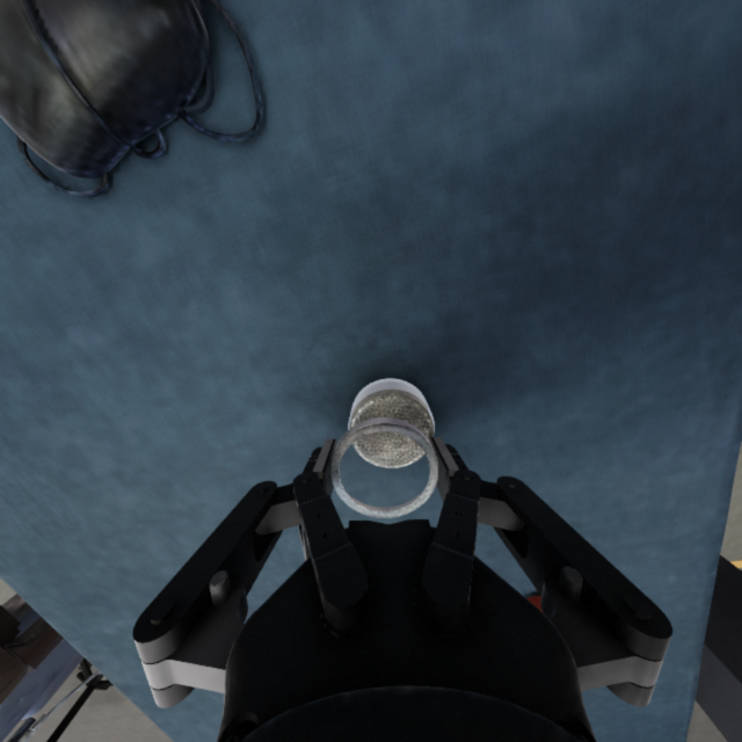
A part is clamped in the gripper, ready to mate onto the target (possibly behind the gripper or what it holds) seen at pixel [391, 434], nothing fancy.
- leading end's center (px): (383,465)
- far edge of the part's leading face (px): (386,508)
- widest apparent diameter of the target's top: 85 px
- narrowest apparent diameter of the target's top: 73 px
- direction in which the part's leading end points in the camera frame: [0.01, -0.23, 0.97]
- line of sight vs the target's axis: 32.4 deg
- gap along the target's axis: 17.6 mm
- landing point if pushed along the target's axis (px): (383,447)

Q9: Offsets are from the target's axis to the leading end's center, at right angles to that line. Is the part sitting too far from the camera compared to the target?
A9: Yes

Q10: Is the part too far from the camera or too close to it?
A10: Too far from the camera, by 10.1 mm.

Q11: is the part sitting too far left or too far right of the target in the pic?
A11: too far left

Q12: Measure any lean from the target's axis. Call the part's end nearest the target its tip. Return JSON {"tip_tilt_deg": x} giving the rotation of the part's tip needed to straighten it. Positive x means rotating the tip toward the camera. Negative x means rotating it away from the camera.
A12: {"tip_tilt_deg": 4.6}

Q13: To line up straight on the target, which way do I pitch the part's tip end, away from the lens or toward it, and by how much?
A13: Toward the lens, 4.6°
